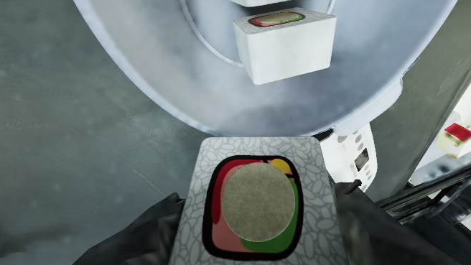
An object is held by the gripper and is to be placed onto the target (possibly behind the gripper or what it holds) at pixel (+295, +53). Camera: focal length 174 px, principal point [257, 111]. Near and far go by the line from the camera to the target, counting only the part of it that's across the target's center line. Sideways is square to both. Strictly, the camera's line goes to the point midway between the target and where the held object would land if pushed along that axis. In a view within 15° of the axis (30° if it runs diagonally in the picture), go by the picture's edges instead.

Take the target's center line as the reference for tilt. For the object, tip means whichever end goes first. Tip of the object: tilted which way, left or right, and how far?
21° to the right
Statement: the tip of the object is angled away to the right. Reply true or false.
true
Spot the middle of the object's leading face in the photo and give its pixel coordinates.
[259, 102]
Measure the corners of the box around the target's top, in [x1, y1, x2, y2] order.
[250, 15, 338, 86]
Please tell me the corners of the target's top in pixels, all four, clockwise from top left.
[250, 34], [338, 15], [331, 67], [257, 86]
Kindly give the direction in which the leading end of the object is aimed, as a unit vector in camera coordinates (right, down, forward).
[0.03, -0.74, 0.67]
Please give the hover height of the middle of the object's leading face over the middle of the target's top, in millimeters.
10.6 mm
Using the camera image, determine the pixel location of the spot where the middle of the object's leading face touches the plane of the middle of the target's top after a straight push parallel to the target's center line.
[252, 89]
